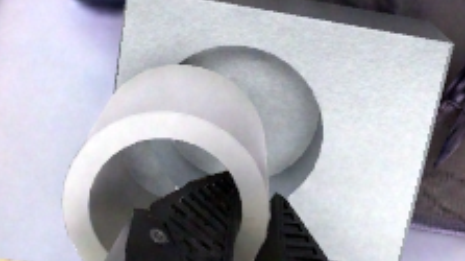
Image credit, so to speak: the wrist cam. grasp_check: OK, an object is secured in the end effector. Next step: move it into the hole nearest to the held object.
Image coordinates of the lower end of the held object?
[180, 144]
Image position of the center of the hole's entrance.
[234, 130]
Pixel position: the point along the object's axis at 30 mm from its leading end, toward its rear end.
[171, 184]
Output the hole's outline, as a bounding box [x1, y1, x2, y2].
[148, 45, 323, 210]
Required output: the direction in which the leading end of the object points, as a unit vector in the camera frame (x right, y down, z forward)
[0.04, -0.20, 0.98]
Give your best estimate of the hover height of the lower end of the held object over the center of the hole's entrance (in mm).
7 mm
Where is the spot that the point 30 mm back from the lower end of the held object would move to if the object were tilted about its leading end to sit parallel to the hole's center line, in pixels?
[165, 182]
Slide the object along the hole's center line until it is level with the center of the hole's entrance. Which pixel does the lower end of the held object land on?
[184, 136]
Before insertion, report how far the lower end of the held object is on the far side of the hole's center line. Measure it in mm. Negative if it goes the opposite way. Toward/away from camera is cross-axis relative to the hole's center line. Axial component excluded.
9
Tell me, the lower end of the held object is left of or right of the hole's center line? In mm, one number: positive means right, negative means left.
-18
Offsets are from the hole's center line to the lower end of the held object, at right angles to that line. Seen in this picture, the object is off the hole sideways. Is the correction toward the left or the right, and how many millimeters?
Toward the right, 18 mm
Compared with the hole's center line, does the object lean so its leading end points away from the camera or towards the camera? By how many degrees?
0.0°
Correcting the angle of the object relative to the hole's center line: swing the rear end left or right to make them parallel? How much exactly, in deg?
Left, 3.8°
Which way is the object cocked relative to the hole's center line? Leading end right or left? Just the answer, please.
Left
